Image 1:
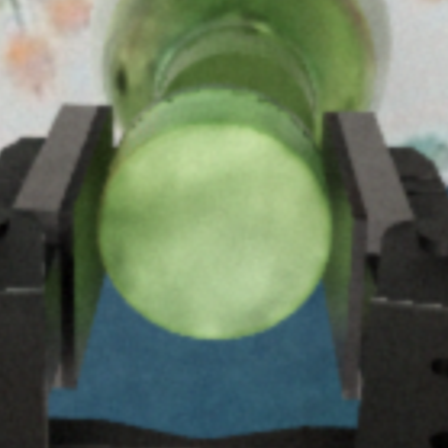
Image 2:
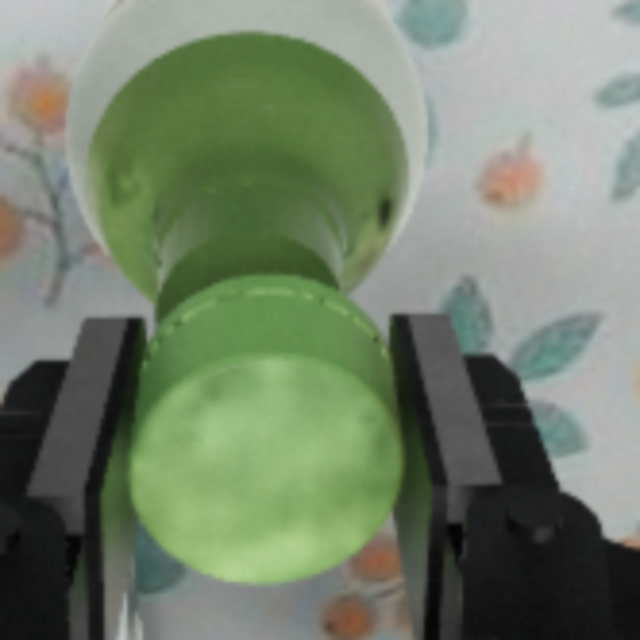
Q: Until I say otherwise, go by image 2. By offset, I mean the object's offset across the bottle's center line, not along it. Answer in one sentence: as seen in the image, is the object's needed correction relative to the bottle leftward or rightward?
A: Its needed correction is leftward.
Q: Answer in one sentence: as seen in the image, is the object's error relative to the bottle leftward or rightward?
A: Its error is rightward.
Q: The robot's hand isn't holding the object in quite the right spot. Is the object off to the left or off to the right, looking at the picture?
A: It's off to the right.
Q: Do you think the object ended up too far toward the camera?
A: Yes
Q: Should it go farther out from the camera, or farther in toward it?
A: Farther out from the camera, 2.1 mm.
